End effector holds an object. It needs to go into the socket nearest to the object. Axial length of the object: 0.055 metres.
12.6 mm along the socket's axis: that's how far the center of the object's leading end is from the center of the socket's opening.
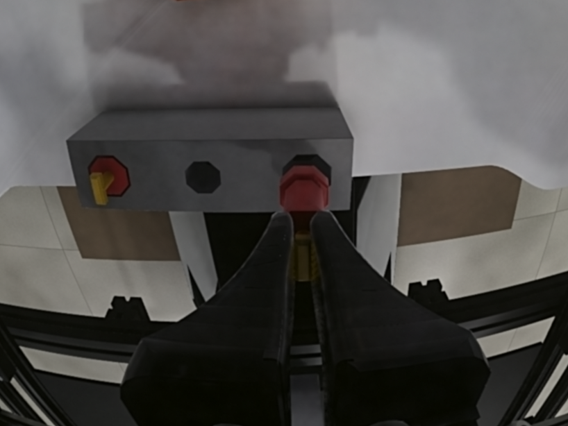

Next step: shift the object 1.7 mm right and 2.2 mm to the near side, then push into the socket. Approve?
No. That move goes the wrong way. Swing the object's rear end 2.8° right and 5.3° to the far side, pivoting on its leading end. Shift the object 1.7 mm right and 2.2 mm to the far side. Then guide it straight in.

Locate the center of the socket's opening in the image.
[306, 176]

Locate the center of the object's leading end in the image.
[304, 186]

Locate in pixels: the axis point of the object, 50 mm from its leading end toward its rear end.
[303, 254]

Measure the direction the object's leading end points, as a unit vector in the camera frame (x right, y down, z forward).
[-0.02, -0.25, 0.97]

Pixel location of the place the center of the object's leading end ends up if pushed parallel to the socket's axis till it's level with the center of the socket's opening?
[302, 172]

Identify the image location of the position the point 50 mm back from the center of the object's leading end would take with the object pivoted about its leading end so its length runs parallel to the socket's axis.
[313, 265]
